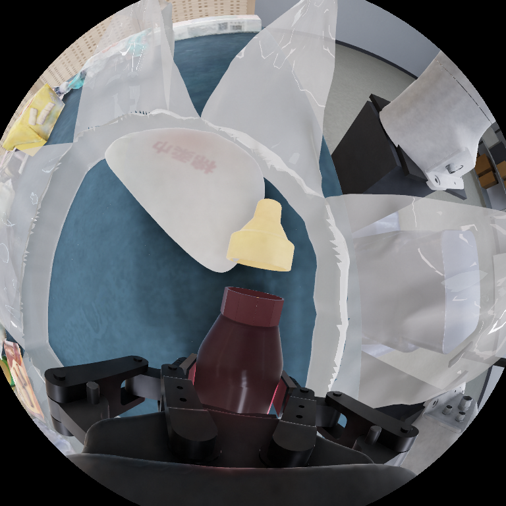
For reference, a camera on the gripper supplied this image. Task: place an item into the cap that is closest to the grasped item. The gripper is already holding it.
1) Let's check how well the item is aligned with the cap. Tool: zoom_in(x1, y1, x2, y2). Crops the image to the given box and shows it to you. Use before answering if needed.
zoom_in(140, 250, 380, 490)
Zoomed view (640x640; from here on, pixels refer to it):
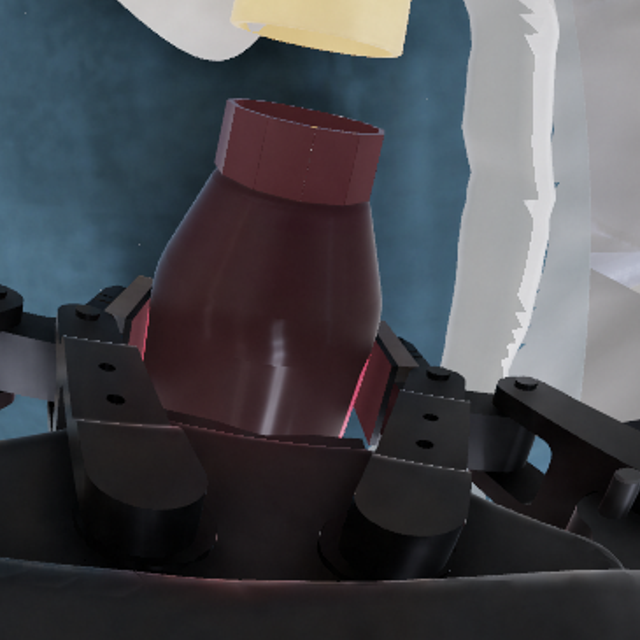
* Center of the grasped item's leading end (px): (307, 115)
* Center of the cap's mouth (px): (315, 41)
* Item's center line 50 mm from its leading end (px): (265, 306)
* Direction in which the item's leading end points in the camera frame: [0.21, -0.97, 0.10]
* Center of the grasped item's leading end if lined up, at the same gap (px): (300, 113)
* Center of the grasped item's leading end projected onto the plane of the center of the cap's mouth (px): (322, 39)
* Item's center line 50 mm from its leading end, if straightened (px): (266, 312)
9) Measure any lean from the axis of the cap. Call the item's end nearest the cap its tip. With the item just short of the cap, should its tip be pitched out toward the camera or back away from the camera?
Back away from the camera
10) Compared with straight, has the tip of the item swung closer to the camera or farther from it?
closer
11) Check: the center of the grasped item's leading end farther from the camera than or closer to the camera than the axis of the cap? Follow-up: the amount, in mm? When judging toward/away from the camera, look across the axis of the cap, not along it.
Unclear from this view: probably between 16.0 mm closer and 2.0 mm farther. A closer look or another angle would help.
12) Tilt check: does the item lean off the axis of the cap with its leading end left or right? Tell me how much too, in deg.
Right, 1°
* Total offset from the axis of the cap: 7.7 mm
